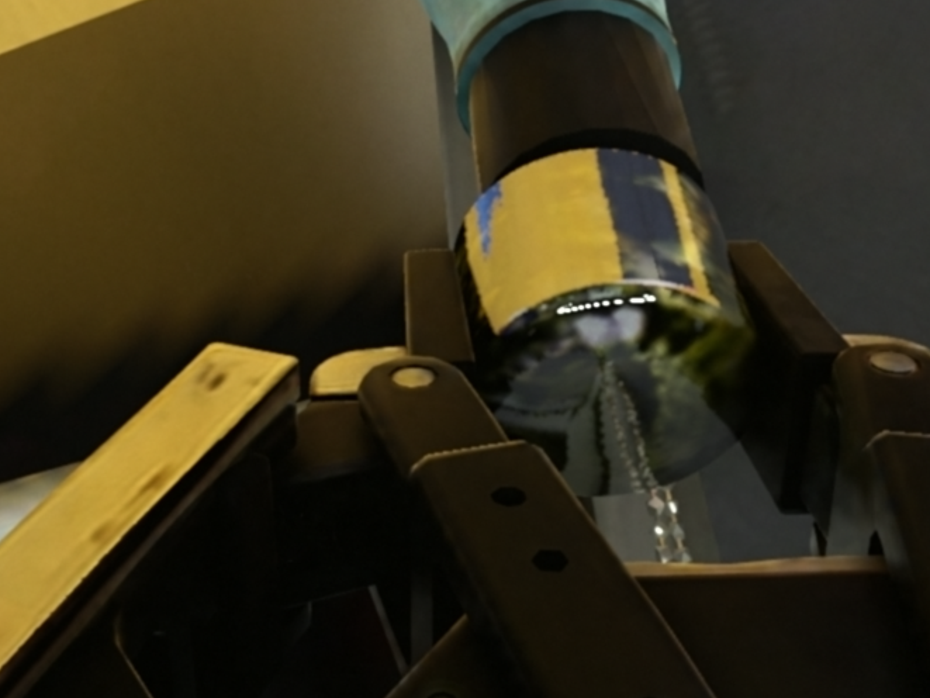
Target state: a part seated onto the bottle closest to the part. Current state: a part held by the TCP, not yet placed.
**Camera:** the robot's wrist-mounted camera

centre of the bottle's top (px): (593, 213)
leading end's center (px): (585, 255)
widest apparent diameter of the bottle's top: 226 px
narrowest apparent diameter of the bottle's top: 154 px
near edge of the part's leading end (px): (563, 150)
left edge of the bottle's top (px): (482, 235)
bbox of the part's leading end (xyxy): [453, 147, 720, 349]
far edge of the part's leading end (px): (603, 347)
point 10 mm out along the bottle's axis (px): (603, 261)
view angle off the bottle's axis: 46°
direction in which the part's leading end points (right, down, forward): [0.01, -0.65, 0.76]
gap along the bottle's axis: 8 mm
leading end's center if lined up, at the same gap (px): (601, 251)
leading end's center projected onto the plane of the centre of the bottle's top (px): (577, 217)
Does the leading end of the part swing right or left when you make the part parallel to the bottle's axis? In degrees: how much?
0°
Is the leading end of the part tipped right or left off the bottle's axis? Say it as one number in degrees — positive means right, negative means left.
0
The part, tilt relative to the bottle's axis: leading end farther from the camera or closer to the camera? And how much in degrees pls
farther, 7°
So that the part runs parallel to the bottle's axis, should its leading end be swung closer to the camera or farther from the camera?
closer
